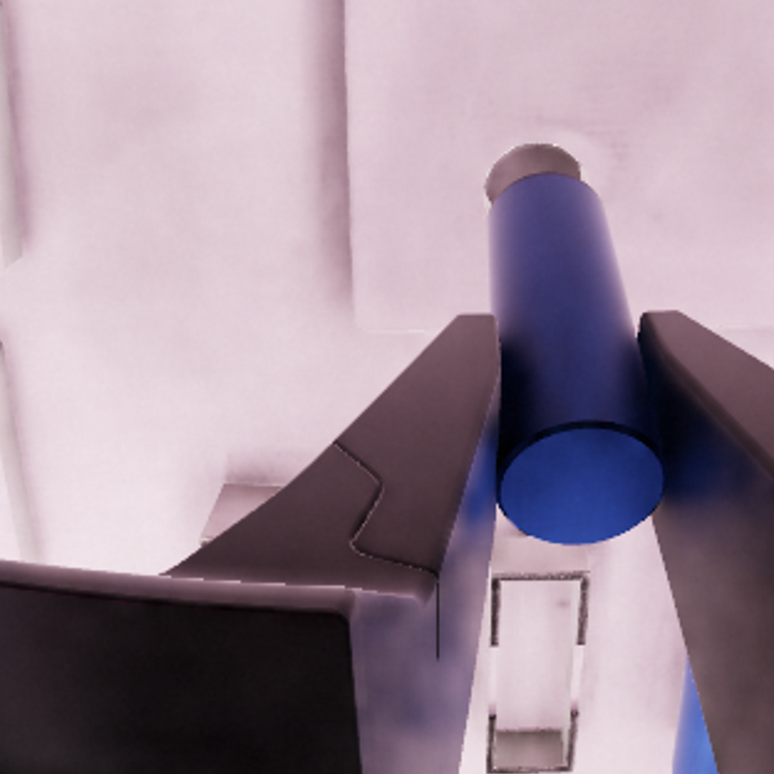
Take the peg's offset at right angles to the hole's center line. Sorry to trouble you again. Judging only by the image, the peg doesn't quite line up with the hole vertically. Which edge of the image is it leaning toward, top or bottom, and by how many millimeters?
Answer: Top, 3.7 mm
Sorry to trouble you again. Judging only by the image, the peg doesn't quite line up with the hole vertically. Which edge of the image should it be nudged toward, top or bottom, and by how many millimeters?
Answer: Bottom, 3.7 mm
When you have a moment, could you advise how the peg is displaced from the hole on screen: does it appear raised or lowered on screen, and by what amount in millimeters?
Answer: Raised, 3.7 mm
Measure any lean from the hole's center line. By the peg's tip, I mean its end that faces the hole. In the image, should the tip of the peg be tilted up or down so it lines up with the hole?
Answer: down
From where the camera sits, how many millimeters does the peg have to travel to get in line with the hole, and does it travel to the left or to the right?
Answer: 0.9 mm, to the right
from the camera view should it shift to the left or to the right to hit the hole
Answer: to the right
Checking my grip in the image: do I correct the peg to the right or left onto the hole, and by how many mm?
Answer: Right, 0.9 mm
